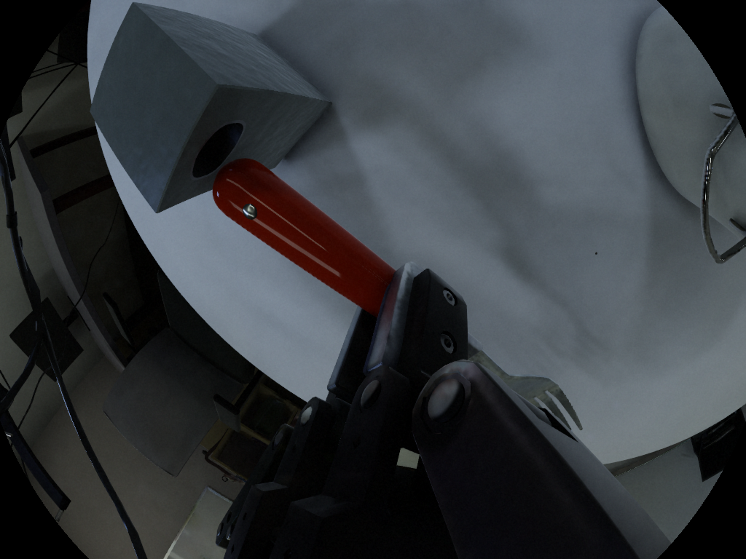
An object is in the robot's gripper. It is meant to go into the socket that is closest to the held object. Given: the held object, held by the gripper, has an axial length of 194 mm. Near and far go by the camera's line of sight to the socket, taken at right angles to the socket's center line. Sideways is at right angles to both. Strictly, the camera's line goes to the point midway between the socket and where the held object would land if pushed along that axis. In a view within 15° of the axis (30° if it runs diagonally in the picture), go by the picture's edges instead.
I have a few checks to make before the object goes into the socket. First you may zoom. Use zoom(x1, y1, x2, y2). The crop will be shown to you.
zoom(140, 80, 440, 380)
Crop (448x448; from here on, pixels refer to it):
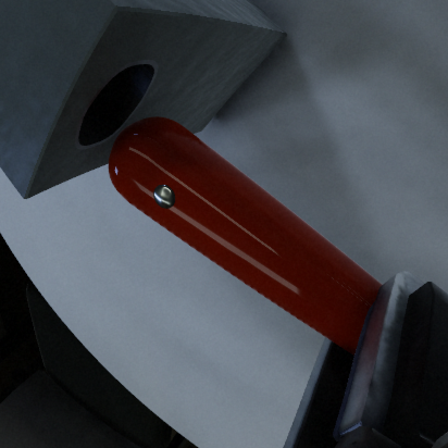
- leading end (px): (120, 139)
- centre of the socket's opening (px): (115, 105)
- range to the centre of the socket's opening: 8.2 cm
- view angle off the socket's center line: 63°
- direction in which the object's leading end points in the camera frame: [-0.78, -0.57, -0.26]
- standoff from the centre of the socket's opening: 3.1 mm
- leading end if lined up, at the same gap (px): (124, 116)
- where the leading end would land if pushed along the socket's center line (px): (111, 129)
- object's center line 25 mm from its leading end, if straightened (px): (200, 227)
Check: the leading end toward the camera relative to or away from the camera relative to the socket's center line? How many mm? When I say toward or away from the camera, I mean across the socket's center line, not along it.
away, 6.9 mm
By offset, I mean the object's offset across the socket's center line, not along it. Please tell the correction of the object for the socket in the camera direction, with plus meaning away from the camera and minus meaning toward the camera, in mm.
-6.9 mm
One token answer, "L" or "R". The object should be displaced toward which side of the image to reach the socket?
R
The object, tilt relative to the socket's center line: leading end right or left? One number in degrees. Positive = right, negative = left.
-11
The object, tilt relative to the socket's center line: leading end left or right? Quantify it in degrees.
left, 11°
